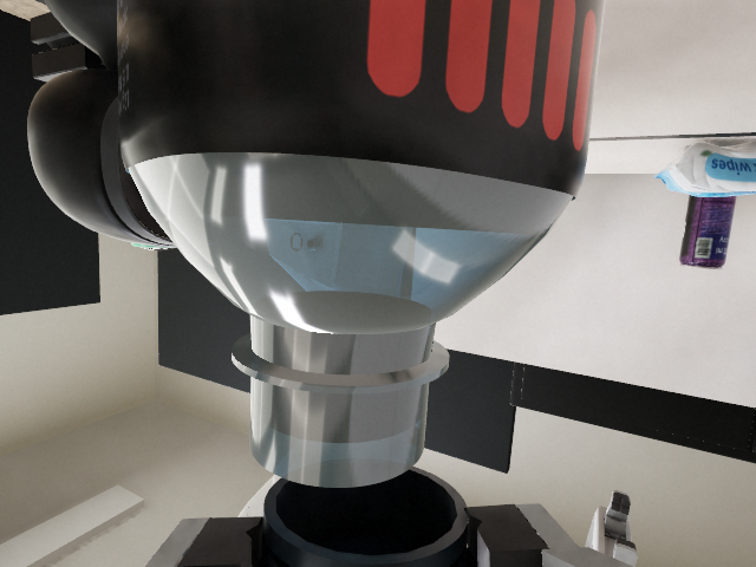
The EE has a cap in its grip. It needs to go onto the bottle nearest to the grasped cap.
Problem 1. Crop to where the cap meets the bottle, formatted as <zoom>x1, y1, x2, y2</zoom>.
<zoom>130, 107, 590, 567</zoom>
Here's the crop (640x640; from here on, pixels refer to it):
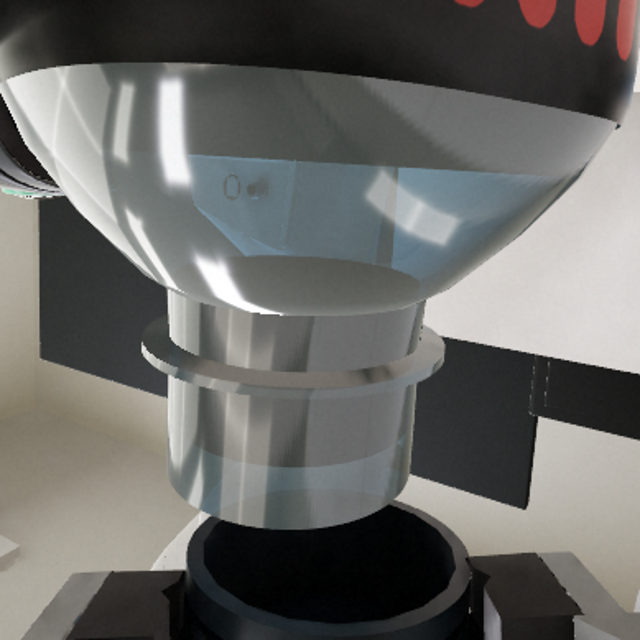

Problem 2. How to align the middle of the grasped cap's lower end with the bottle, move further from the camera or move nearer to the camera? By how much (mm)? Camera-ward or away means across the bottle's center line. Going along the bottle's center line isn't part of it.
0 mm

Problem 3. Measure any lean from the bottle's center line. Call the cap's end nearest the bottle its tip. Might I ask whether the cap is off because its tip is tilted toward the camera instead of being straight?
No

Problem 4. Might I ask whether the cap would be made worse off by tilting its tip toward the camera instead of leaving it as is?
No

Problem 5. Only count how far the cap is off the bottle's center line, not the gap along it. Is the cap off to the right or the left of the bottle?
It's off to the right.

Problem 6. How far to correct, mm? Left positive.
6 mm
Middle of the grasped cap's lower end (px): [329, 544]
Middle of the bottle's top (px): [290, 456]
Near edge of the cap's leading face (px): [331, 636]
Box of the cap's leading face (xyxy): [187, 487, 470, 635]
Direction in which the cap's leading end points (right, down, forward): [0.06, -1.00, 0.00]
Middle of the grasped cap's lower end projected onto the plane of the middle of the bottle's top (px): [335, 458]
